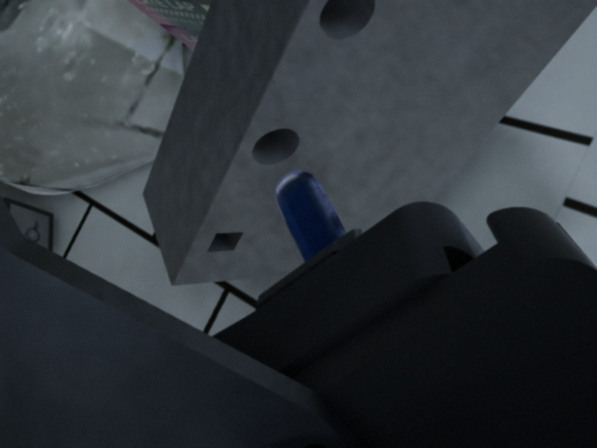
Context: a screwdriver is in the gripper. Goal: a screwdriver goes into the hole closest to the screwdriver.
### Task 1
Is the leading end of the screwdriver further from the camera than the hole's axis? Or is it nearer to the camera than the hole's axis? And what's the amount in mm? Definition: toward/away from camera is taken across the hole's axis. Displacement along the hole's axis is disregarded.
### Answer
Nearer, 2 mm
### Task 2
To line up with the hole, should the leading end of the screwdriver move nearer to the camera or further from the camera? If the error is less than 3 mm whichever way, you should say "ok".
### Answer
ok
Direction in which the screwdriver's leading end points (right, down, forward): [-0.36, -0.76, 0.53]
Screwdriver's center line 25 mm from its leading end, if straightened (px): (323, 244)
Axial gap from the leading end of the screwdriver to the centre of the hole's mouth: 16 mm
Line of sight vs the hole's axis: 51°
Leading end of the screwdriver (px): (291, 179)
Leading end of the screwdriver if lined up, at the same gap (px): (293, 183)
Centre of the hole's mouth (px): (276, 147)
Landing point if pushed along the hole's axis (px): (273, 143)
